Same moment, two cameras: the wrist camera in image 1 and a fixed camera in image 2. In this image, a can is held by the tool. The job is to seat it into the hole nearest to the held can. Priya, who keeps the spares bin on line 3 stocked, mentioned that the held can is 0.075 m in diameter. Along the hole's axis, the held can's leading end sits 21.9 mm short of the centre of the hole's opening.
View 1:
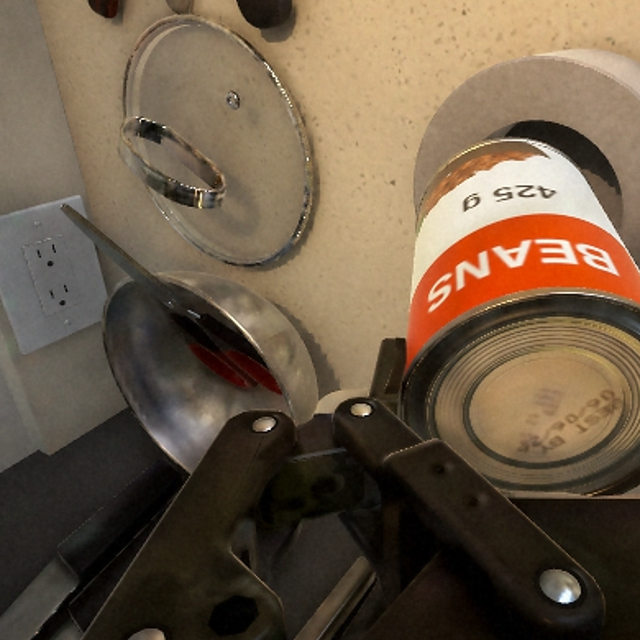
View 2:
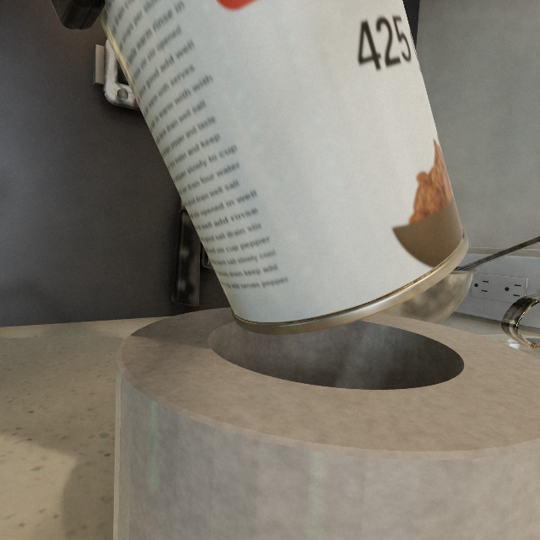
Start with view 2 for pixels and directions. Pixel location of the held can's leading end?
(340, 271)
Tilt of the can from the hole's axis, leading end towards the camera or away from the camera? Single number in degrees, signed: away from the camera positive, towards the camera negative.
16
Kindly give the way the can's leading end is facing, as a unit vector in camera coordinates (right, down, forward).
[0.37, 0.89, 0.25]
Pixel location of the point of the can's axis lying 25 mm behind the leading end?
(314, 198)
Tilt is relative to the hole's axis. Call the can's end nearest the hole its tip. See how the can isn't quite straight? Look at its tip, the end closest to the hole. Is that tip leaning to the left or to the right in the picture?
Right
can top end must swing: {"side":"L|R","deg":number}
{"side":"R","deg":22}
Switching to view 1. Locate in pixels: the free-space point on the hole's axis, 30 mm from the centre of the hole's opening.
(511, 229)
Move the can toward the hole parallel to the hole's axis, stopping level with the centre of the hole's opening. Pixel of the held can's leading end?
(523, 212)
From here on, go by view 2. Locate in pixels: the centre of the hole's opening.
(329, 340)
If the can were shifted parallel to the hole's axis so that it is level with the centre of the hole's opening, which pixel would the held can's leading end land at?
(336, 337)
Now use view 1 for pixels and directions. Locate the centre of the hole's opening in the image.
(535, 209)
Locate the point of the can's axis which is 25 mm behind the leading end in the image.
(511, 255)
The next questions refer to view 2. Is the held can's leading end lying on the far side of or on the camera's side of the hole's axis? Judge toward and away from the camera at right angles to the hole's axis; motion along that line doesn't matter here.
far side
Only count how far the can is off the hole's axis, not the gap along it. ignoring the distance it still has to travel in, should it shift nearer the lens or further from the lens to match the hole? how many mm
nearer the lens, 5 mm
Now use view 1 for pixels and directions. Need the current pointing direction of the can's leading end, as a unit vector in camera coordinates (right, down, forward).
[-0.01, -0.55, 0.84]
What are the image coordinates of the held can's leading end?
(505, 226)
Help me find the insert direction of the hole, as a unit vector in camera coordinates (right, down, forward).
[0.44, -0.41, 0.80]
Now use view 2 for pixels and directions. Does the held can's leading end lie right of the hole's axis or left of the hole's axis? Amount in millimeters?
2 mm right
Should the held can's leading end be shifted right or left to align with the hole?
left
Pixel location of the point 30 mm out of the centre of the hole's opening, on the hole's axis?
(335, 246)
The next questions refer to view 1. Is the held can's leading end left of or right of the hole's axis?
left
